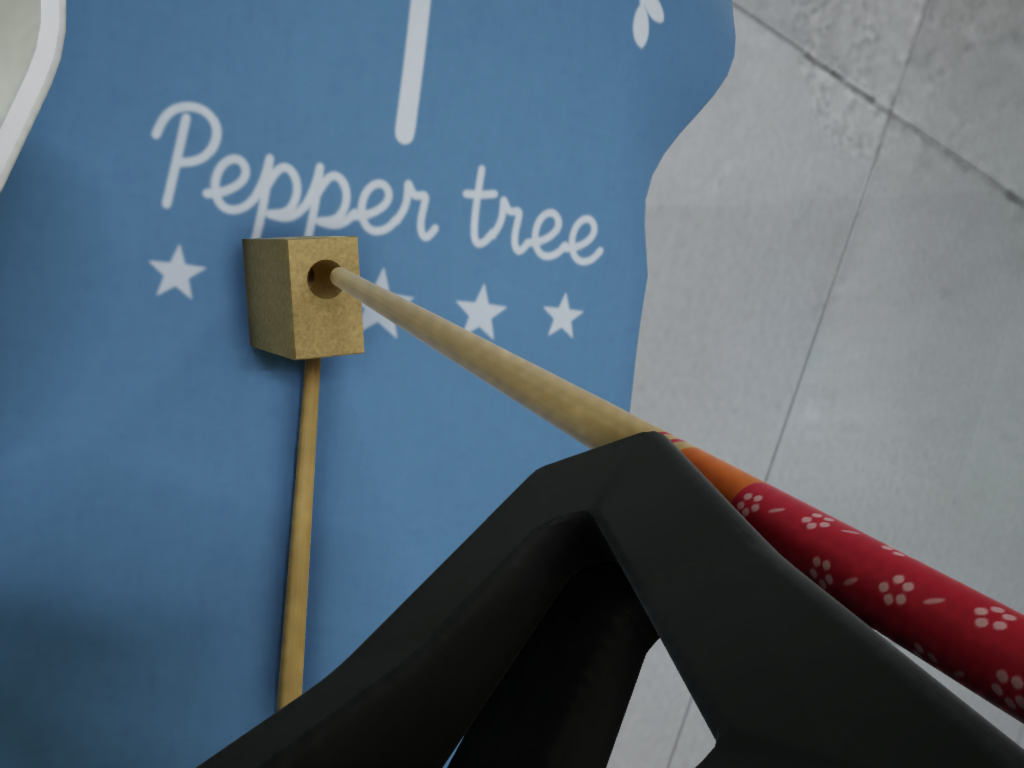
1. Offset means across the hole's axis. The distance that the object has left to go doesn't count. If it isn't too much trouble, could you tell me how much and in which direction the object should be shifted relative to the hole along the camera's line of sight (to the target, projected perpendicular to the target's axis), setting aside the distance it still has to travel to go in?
2 mm away from the camera

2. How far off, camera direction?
2 mm too close to the camera.

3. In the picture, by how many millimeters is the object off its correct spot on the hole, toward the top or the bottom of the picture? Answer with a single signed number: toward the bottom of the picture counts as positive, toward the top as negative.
-1 mm

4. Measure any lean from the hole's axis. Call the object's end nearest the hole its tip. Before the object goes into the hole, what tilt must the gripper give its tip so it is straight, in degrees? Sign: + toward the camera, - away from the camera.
+6.1°

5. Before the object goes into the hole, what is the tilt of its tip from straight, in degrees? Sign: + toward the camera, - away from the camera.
-6.1°

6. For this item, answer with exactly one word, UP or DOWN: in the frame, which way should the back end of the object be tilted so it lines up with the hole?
UP
